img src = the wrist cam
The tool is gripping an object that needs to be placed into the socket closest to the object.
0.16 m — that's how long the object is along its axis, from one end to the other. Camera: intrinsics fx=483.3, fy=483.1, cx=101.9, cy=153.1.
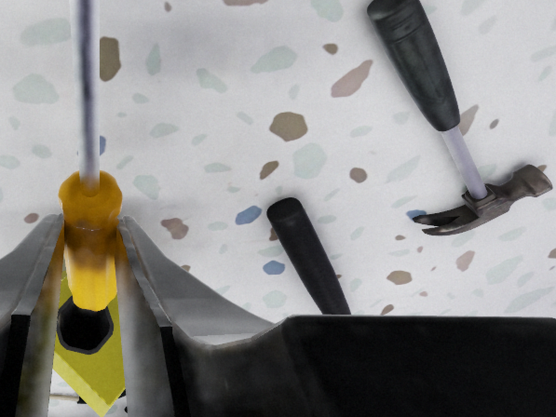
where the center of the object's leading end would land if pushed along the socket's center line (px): (88, 314)
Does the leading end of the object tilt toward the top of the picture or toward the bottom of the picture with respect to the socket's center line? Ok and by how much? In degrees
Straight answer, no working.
down, 4 deg
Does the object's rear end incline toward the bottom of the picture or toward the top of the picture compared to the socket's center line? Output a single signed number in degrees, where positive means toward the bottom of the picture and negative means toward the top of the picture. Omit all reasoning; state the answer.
-4
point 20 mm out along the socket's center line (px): (85, 309)
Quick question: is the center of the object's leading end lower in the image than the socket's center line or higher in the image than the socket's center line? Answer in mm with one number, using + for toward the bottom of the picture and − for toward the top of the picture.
-3.6
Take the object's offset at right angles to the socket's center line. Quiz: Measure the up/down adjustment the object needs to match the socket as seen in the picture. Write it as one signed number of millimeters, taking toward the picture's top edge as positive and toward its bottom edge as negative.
-3.6 mm
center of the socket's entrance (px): (83, 323)
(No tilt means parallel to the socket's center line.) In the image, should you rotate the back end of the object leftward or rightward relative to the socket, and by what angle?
Rightward, 4°
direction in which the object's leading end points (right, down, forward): [-0.01, 0.61, 0.79]
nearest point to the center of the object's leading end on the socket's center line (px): (87, 299)
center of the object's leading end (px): (93, 289)
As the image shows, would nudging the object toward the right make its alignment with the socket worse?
Yes
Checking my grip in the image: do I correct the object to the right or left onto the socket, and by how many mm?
Left, 2.0 mm
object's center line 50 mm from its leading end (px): (91, 223)
